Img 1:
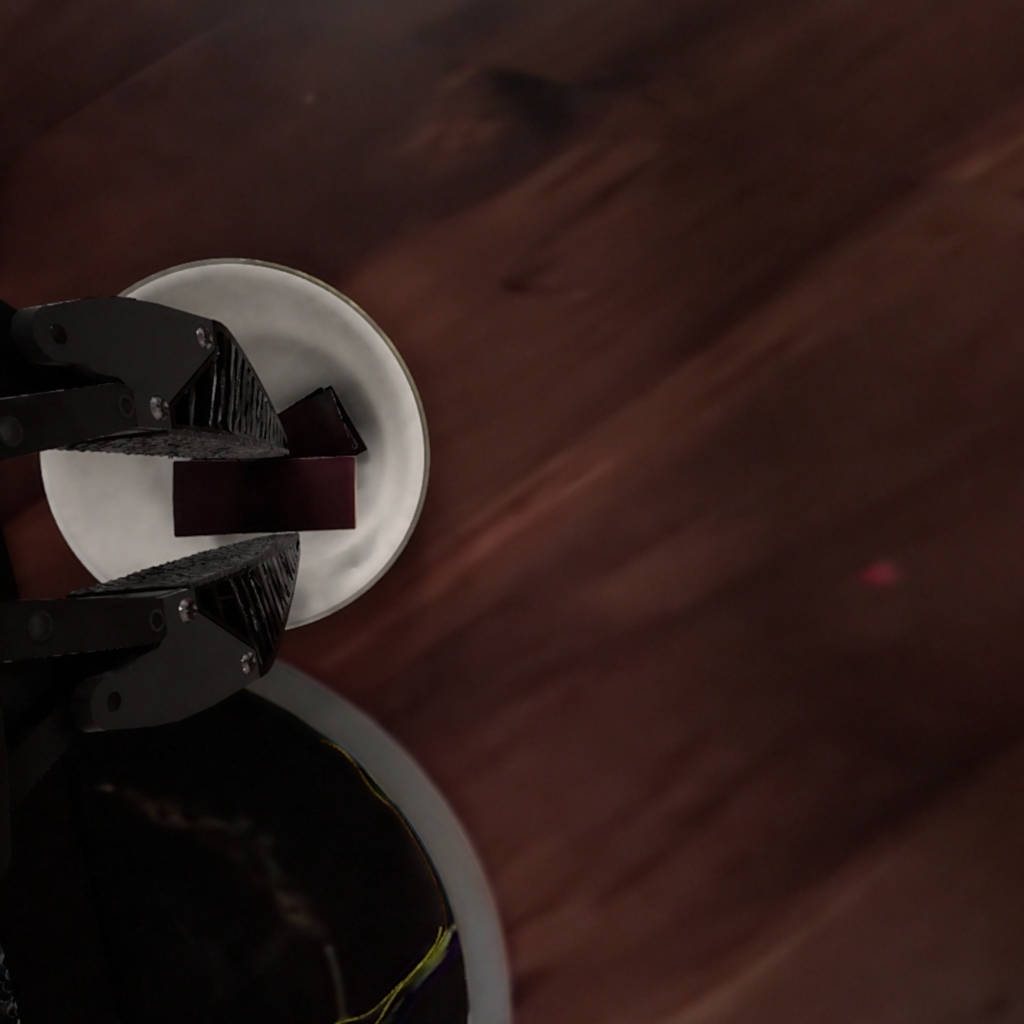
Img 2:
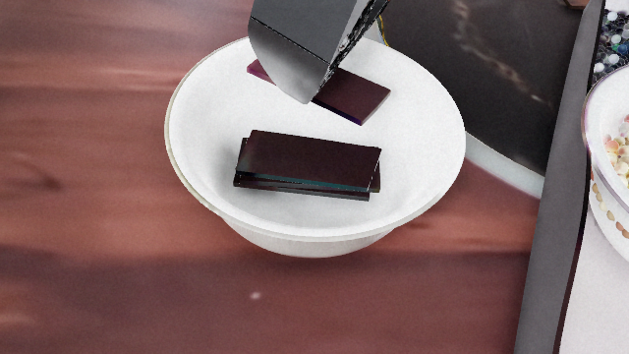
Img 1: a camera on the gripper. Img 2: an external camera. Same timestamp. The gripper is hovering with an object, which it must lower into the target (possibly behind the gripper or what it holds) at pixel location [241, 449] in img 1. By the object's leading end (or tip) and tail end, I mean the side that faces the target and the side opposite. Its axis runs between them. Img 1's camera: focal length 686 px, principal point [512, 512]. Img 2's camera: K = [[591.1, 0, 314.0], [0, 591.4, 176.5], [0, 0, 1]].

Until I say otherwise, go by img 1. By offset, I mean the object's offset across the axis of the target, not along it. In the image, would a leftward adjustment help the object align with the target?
Yes

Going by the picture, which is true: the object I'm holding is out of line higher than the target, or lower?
lower

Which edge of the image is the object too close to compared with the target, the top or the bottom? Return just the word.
bottom

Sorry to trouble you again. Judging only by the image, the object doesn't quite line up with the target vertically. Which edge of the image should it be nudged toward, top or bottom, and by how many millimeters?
Top, 13.6 mm
